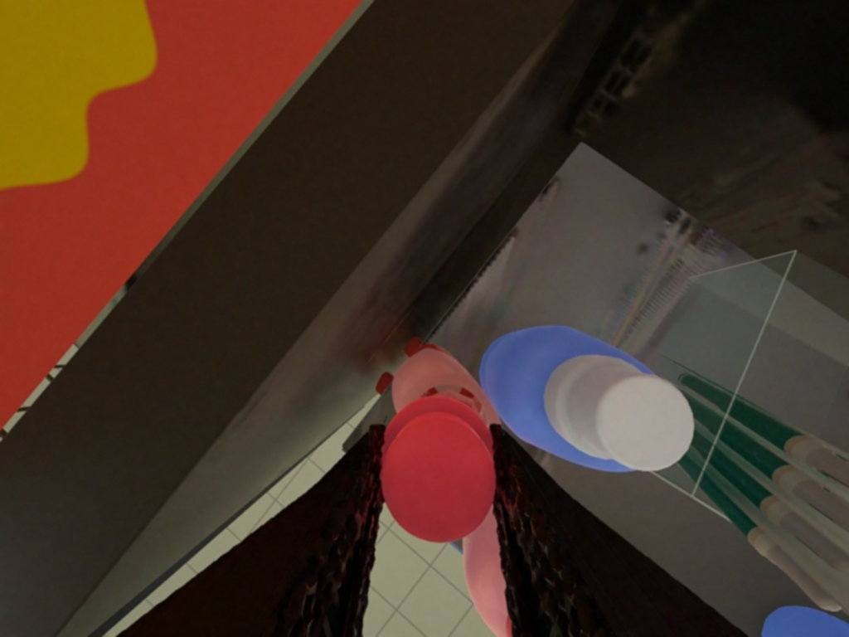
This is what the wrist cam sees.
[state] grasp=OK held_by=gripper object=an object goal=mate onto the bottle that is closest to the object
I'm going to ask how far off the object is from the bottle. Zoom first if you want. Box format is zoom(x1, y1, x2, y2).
zoom(360, 340, 580, 560)
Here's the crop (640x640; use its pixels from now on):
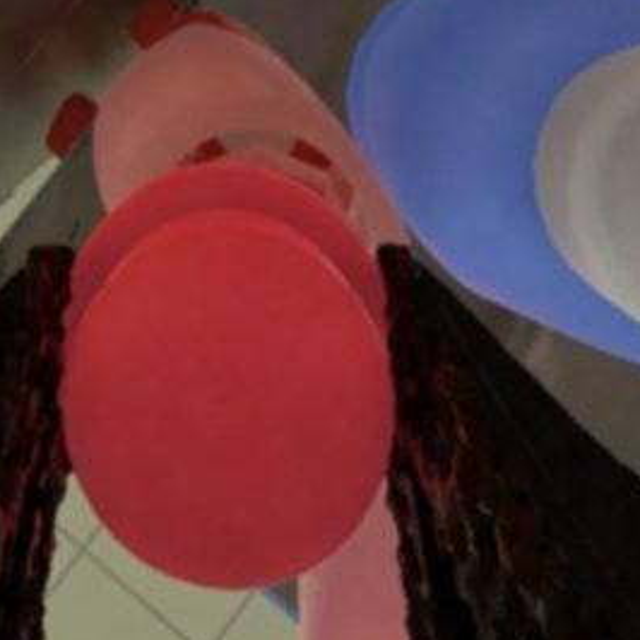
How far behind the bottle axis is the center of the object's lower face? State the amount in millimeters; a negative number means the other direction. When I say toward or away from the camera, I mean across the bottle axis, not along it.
-0.3
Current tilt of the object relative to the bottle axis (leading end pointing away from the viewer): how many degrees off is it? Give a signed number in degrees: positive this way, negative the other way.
7.3
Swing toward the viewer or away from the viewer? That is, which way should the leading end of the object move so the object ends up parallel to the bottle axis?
toward
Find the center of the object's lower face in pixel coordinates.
(225, 326)
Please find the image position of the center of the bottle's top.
(257, 258)
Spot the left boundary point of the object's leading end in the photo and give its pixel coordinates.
(66, 332)
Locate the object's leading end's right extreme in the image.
(386, 320)
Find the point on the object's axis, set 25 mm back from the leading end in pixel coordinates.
(227, 398)
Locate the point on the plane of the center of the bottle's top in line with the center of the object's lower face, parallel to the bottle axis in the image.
(226, 257)
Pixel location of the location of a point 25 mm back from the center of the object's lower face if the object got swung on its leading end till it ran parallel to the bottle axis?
(224, 438)
